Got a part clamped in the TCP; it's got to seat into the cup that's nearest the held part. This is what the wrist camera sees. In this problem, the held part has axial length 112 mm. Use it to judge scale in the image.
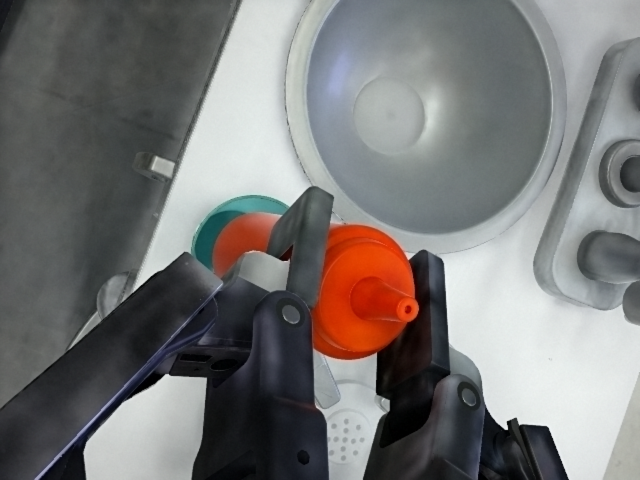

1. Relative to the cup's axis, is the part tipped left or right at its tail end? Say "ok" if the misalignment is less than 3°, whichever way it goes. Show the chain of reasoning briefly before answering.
Leading end at [256, 257]
50 mm back along its center line: [304, 274]
If it were straight, that would be at [286, 271]
The difference has a component of 18.8 px right
At about 3.16 px/mm, that's 18.8 / 3.16 = 5.9 mm
Its tail end leans asin(5.9 / 50) = 7° that way, so its leading end points left
Answer: Right
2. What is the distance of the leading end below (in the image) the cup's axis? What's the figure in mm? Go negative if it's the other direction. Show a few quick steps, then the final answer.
Leading end at [256, 257], cup at [254, 257]
Gap along the axis ≈ 3.7 mm
Pushed straight in, it lands at [254, 256]
Its miss has a component of 0.9 px up in the image
Scale that way ≈ 2.56 px/mm
Offset = 0.9 / 2.56 = 0.4 mm
Answer: -0.4
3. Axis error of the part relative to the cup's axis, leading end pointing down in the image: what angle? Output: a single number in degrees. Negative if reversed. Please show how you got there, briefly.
Leading end at [256, 257]
50 mm back along its center line: [304, 274]
If it were straight, that would be at [286, 271]
The difference has a component of 3.8 px down in the image
At about 3.23 px/mm, that's 3.8 / 3.23 = 1.2 mm
Its tail end leans asin(1.2 / 50) = 1° that way, so its leading end points up in the image
Answer: -1
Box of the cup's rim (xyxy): [193, 198, 311, 316]
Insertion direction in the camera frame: [-0.28, -0.06, 0.96]
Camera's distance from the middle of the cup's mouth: 24.2 cm
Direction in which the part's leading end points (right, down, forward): [-0.39, -0.08, 0.92]
